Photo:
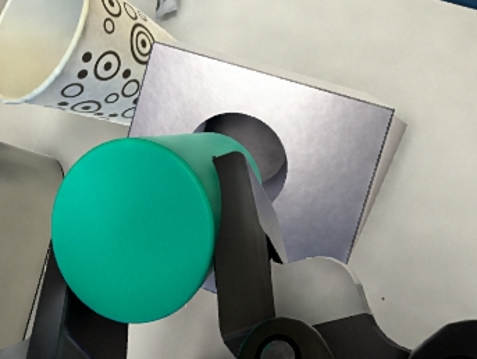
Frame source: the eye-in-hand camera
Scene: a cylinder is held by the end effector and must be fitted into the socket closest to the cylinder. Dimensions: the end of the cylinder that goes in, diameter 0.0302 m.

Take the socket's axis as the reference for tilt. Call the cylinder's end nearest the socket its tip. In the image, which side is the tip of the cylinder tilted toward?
Right
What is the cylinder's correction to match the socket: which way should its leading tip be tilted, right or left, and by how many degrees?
Left, 5 degrees
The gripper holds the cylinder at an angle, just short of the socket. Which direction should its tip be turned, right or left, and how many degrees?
Left, 5 degrees
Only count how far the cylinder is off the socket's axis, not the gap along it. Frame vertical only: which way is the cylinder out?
Toward the bottom
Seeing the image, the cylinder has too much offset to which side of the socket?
The left
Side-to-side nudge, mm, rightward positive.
5.1 mm
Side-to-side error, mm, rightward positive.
-5.1 mm
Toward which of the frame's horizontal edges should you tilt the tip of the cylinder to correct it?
Toward the top edge
